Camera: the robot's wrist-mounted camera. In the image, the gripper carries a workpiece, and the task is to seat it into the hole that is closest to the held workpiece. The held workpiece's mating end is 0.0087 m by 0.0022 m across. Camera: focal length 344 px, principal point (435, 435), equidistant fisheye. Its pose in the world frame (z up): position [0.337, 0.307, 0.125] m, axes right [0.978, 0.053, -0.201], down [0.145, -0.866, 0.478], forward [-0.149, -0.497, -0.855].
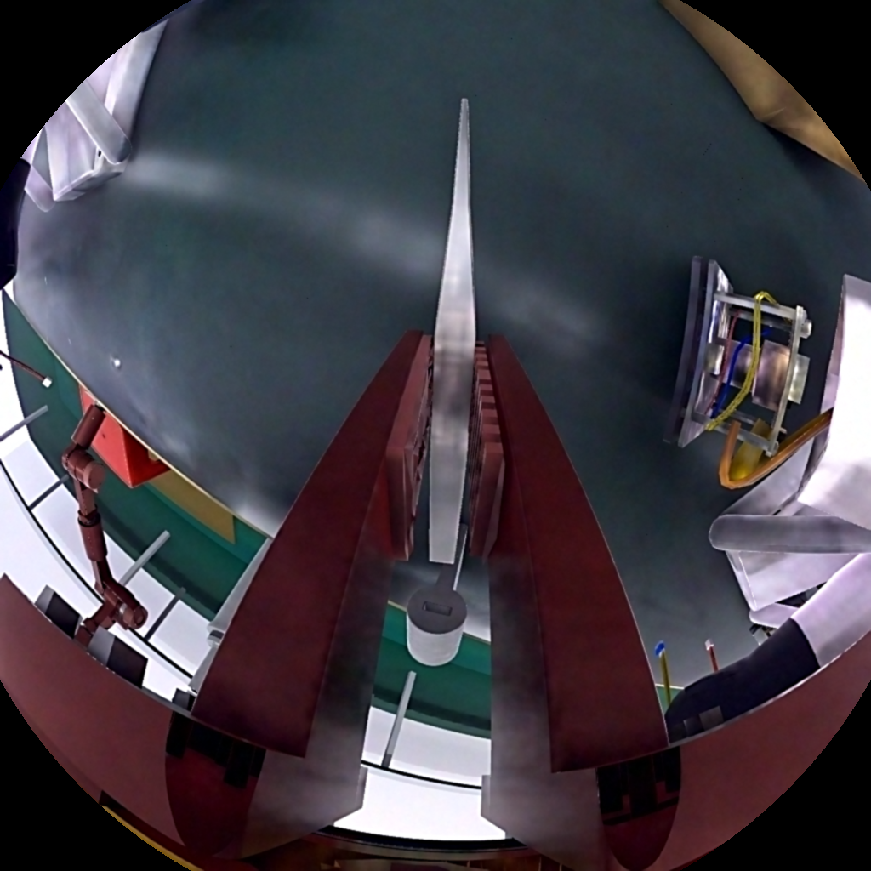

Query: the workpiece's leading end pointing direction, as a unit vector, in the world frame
[0.00, -1.00, -0.08]
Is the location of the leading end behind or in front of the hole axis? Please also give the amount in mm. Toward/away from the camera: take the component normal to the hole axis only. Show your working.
Leading end at (441, 560), hole at (437, 608)
Gap along the axis ≈ 28.9 mm
Pushed straight in, it lands at (436, 604)
Its miss has a component of 4.1 px away from the viewer
Scale that way ≈ 2.06 px/mm
Offset = 4.1 / 2.06 = 2.0 mm
Answer: Behind, 2.0 mm
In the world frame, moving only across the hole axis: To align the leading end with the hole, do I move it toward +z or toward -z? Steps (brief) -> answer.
Move to the right ≈ 0.3 mm, along [0.99, 0.00, -0.11]
Move away from the viewer ≈ -2.0 mm, along [-0.11, 0.00, -0.99]
z: 0.3 × -0.11 + -2.0 × -0.99 = 1.9 mm
Answer: +z
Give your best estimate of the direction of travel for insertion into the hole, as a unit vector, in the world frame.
[0.00, -1.00, 0.00]
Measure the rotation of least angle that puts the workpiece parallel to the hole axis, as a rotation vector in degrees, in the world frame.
[-4, 0, 0]
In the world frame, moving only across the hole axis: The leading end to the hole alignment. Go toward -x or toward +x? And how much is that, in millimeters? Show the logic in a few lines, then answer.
Move to the right ≈ 0.3 mm, along [0.99, 0.00, -0.11]
Move away from the viewer ≈ -2.0 mm, along [-0.11, 0.00, -0.99]
x: 0.3 × 0.99 + -2.0 × -0.11 = 0.5 mm
Answer: +x, 0.5 mm
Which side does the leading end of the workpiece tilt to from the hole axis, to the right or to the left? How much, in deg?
Right, 1°
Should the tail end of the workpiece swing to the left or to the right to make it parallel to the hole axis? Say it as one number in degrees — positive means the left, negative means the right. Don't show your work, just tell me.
-1
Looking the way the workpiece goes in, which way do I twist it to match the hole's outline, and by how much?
Clockwise, 8°
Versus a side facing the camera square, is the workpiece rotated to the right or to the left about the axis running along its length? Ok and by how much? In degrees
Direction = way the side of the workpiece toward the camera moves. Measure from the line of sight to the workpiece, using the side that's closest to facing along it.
Left, 3°
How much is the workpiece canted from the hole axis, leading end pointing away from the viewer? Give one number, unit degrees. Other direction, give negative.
+4
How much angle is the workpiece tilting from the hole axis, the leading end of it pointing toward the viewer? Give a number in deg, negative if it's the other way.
-4
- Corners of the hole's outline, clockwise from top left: (425, 601), (451, 607), (448, 615), (423, 609)
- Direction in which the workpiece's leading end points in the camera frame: [-0.03, 0.83, 0.56]
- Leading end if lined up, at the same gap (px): (442, 564)
